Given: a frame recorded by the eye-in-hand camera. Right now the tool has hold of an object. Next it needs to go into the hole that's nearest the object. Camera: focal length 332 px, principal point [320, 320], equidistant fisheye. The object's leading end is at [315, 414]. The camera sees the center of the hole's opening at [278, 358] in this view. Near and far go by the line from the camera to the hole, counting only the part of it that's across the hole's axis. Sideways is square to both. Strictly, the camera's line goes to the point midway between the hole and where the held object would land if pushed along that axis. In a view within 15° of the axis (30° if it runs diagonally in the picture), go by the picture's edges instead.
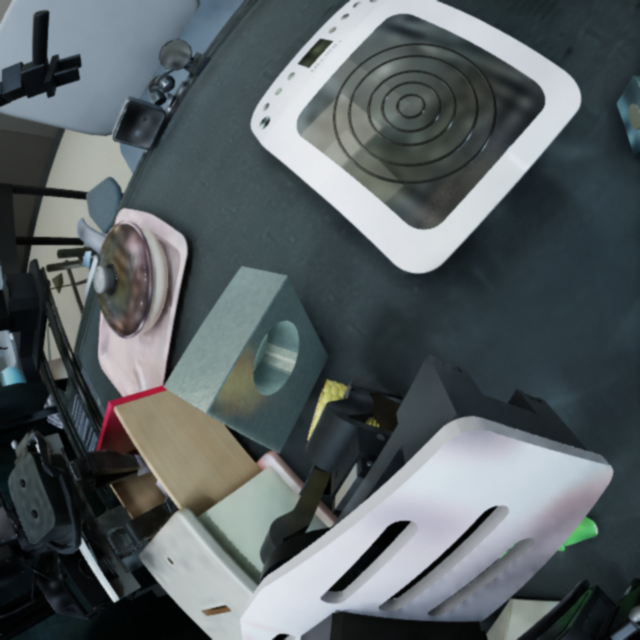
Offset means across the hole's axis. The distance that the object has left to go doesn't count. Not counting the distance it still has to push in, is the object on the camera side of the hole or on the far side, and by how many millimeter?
On the far side, 11.3 mm.

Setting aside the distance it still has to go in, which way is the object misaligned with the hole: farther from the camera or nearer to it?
Farther
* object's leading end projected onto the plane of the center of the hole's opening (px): [274, 396]
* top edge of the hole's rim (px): [292, 322]
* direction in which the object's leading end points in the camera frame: [-0.96, -0.26, 0.08]
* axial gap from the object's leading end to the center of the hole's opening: 25.9 mm

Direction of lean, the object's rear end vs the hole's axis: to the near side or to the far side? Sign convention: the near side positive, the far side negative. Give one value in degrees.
-20
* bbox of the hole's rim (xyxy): [253, 320, 299, 395]
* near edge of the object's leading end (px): [314, 414]
